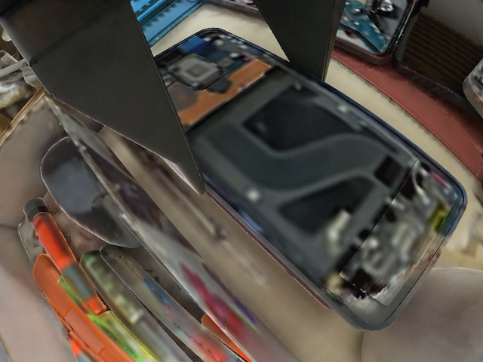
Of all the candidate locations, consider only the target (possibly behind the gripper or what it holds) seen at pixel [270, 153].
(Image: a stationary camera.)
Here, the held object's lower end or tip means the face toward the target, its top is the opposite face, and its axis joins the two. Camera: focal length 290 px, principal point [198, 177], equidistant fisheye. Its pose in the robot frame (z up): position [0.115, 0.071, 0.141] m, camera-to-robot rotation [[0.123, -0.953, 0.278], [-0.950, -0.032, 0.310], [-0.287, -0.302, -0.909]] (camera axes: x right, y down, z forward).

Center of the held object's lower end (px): [276, 139]
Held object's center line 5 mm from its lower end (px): [277, 131]
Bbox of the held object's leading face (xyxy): [110, 34, 461, 349]
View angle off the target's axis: 23 degrees
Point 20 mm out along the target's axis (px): [267, 135]
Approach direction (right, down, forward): [0.29, 0.30, 0.91]
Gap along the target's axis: 22.9 mm
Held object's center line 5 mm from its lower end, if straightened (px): [275, 134]
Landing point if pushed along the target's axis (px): [278, 159]
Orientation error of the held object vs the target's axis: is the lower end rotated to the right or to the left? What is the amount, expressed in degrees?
Left, 8 degrees
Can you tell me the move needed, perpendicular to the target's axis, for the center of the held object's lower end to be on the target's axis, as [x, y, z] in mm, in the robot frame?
[3.3, 4.1, 0.0]
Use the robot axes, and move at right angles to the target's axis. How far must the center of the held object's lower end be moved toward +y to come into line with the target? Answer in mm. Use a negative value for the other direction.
4.1
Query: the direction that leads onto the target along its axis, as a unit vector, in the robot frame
[0.00, 0.00, -1.00]
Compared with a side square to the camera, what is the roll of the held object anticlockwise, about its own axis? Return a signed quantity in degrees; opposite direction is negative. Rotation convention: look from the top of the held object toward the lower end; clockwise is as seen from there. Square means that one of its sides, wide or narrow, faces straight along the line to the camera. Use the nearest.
-36
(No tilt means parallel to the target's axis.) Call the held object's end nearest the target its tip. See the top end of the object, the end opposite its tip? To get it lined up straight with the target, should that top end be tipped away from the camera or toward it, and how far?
Toward the camera, 12 degrees.
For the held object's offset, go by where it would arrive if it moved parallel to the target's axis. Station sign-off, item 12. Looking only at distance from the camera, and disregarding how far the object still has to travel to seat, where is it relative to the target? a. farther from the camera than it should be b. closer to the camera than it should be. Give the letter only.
b
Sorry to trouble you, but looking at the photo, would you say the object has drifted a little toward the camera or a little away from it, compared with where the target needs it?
toward
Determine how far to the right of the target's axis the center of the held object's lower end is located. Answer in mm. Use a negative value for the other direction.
3.6
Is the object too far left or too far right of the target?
right
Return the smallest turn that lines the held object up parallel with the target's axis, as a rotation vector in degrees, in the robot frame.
[-6, -13, 0]
